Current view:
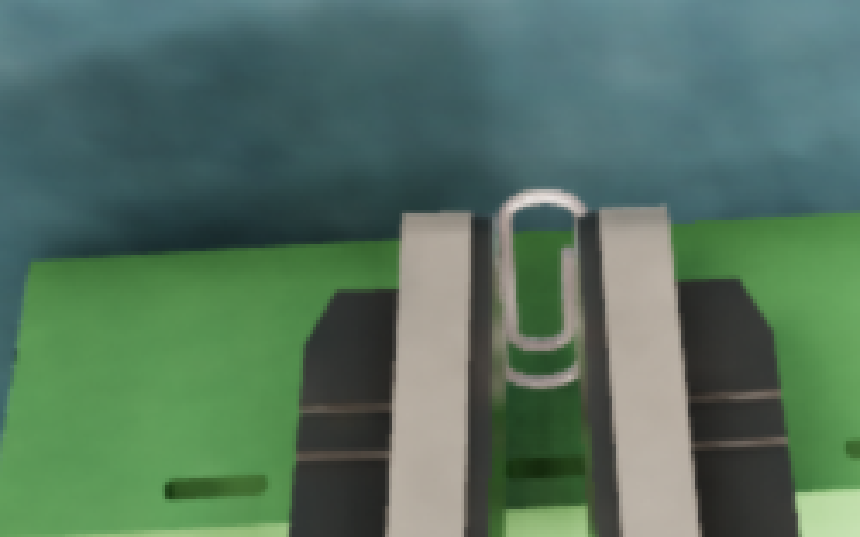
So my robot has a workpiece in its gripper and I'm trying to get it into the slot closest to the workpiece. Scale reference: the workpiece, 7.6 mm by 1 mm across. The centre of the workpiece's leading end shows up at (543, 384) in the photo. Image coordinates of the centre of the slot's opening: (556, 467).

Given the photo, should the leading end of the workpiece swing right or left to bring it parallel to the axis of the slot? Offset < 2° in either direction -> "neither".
neither
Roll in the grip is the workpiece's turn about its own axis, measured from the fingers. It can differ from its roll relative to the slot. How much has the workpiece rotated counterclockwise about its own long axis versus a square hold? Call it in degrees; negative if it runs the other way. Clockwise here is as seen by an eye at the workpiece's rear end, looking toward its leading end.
1
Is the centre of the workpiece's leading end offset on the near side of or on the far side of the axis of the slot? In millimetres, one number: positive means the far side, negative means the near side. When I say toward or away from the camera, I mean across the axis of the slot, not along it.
5.0
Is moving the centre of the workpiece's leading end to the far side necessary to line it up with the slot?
no
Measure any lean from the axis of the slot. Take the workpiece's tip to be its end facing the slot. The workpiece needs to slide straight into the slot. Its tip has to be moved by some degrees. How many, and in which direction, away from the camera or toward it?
11 degrees, toward the camera.
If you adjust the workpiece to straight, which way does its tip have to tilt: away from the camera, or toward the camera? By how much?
Toward the camera, 11 degrees
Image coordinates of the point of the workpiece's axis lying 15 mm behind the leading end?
(539, 292)
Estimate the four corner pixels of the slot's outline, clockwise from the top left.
(504, 460), (607, 453), (609, 474), (505, 480)
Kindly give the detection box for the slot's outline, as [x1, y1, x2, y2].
[504, 453, 609, 480]
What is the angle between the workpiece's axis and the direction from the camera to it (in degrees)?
28
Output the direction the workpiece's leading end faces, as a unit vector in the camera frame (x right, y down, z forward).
[0.02, 0.48, 0.88]
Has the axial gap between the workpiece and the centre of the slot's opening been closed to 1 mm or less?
no
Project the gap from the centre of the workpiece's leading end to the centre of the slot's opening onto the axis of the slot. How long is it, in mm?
4.9 mm
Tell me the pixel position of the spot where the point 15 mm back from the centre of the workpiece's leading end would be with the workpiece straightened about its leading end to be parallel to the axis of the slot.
(536, 263)
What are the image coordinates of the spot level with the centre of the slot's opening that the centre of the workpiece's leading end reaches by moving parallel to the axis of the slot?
(545, 420)
